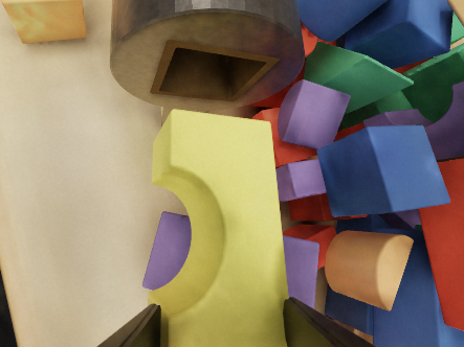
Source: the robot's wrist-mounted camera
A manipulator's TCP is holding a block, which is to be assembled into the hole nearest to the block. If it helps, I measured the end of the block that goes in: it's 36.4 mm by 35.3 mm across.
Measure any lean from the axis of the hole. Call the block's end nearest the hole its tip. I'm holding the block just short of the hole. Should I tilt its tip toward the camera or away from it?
Toward the camera.
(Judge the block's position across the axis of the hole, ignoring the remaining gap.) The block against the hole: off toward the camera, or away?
toward the camera
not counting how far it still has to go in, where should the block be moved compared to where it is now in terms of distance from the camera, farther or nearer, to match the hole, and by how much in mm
farther, 6.3 mm
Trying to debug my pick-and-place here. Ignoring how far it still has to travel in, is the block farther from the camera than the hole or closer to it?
Closer
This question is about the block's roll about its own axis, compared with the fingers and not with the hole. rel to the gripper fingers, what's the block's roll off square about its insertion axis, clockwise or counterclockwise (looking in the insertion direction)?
clockwise
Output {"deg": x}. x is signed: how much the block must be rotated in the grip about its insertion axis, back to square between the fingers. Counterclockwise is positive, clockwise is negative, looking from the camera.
{"deg": 22}
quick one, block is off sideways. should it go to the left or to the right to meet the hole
to the right
